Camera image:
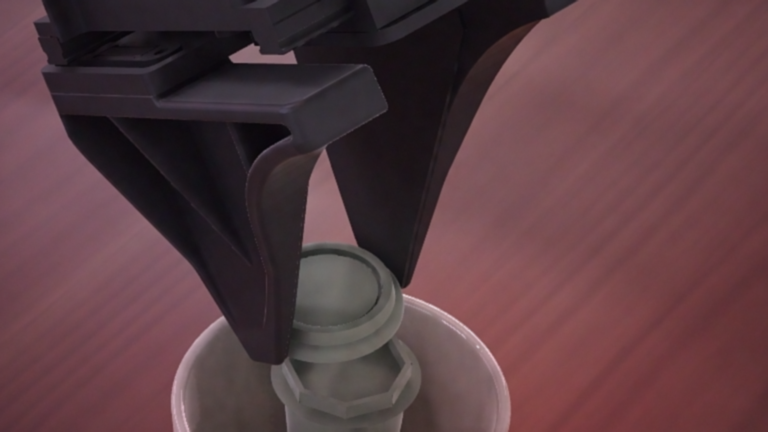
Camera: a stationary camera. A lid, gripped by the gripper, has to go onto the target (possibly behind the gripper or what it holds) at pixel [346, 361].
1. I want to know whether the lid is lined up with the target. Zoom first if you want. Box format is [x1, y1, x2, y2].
[190, 102, 520, 432]
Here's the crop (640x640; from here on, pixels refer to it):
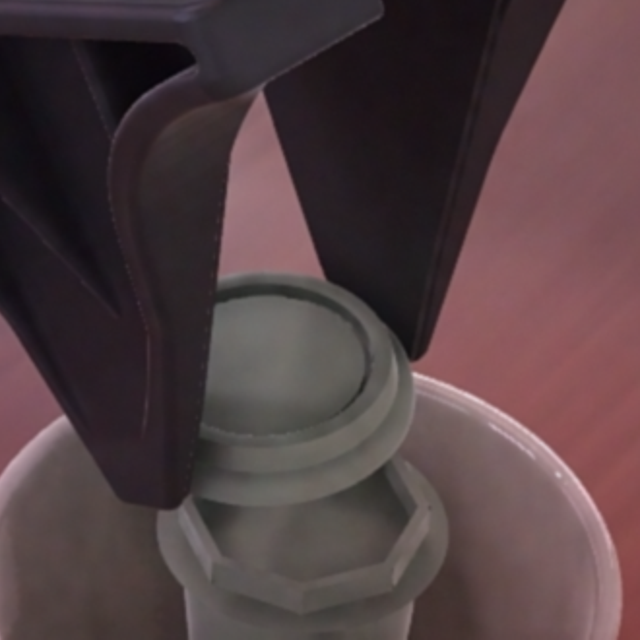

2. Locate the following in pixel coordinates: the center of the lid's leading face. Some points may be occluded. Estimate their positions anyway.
(265, 400)

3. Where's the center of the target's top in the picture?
(303, 502)

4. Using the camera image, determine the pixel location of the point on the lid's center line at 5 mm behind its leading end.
(264, 370)

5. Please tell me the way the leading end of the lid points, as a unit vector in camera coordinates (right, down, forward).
[0.01, 0.74, 0.67]

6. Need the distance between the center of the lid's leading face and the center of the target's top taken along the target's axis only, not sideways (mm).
15 mm

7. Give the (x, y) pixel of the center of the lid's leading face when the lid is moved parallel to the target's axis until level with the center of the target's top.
(261, 489)

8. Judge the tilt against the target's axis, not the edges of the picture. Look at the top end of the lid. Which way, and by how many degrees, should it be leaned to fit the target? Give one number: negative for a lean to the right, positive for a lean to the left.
-3°

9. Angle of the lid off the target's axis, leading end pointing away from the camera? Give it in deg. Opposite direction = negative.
1

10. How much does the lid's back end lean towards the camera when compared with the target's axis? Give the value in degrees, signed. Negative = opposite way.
1

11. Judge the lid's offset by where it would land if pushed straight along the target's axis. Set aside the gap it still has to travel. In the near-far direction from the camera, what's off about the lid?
It's too far from the camera.

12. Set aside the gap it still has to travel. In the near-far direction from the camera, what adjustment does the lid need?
Move it nearer the camera.
